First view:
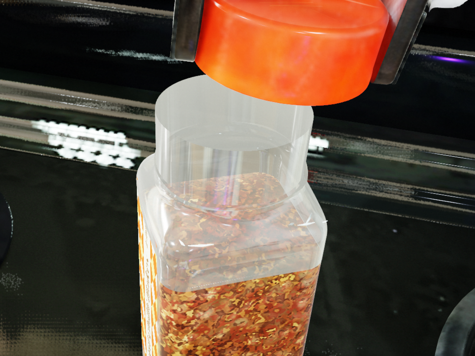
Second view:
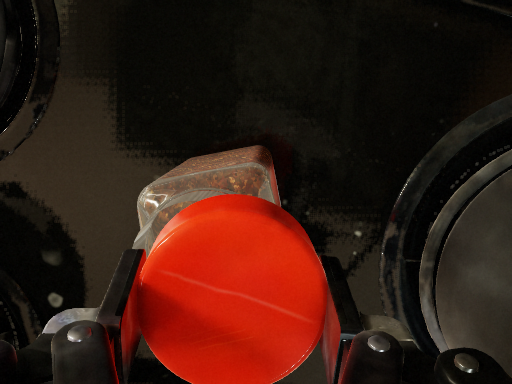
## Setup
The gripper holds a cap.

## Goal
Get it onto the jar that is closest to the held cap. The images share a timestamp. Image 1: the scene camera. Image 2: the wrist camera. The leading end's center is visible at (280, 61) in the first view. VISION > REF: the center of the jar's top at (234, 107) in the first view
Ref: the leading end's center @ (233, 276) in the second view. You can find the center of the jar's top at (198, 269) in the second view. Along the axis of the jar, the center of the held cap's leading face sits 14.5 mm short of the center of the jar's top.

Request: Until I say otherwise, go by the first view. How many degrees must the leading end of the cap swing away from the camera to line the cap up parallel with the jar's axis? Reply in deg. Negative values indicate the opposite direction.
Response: 0
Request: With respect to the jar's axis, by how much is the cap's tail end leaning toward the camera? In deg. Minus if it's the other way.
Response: 0
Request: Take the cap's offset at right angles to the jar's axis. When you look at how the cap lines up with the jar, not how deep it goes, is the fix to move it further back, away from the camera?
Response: No
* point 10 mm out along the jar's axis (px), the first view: (237, 78)
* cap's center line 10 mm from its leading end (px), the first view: (287, 31)
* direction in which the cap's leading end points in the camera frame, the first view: [-0.15, 0.80, 0.58]
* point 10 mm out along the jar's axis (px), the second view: (194, 279)
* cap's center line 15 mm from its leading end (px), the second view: (232, 295)
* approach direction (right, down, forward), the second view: [0.04, -0.18, 0.98]
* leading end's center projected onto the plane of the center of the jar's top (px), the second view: (236, 262)
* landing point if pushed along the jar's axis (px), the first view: (275, 103)
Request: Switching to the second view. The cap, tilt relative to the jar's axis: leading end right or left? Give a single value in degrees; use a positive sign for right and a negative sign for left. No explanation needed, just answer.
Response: -5
